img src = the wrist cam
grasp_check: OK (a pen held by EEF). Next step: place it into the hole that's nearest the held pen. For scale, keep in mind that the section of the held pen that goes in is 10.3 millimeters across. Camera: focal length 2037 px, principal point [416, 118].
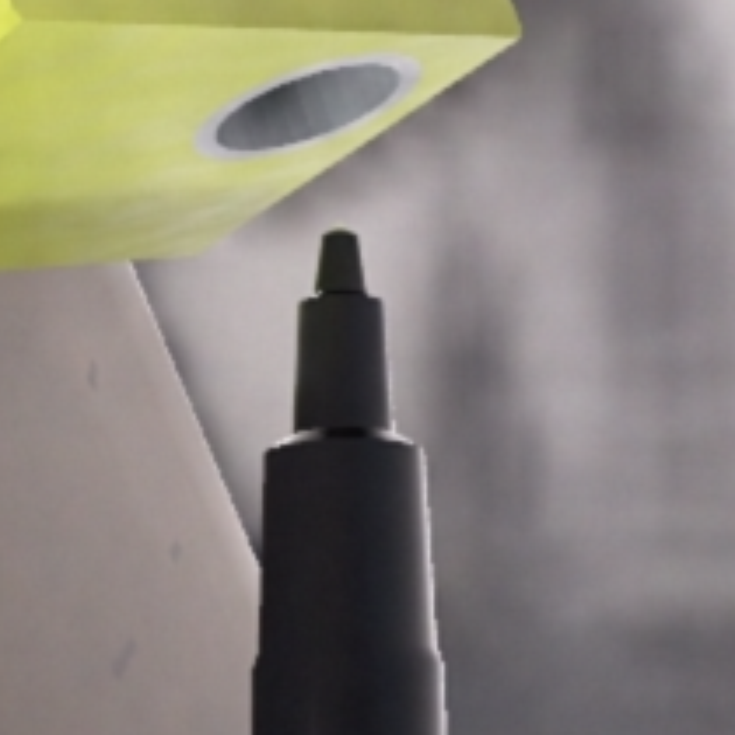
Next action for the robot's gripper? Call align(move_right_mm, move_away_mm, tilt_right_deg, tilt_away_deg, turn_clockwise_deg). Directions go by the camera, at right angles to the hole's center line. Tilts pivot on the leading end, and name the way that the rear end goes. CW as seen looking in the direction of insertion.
align(0.5, -4.0, 17, 2, 0)
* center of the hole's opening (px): [308, 108]
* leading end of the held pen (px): [339, 222]
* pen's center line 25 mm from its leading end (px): [346, 616]
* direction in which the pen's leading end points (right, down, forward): [-0.03, -0.94, 0.33]

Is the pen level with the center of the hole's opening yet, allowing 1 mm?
no
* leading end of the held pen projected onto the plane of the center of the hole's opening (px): [307, 129]
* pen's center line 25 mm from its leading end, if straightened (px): [469, 594]
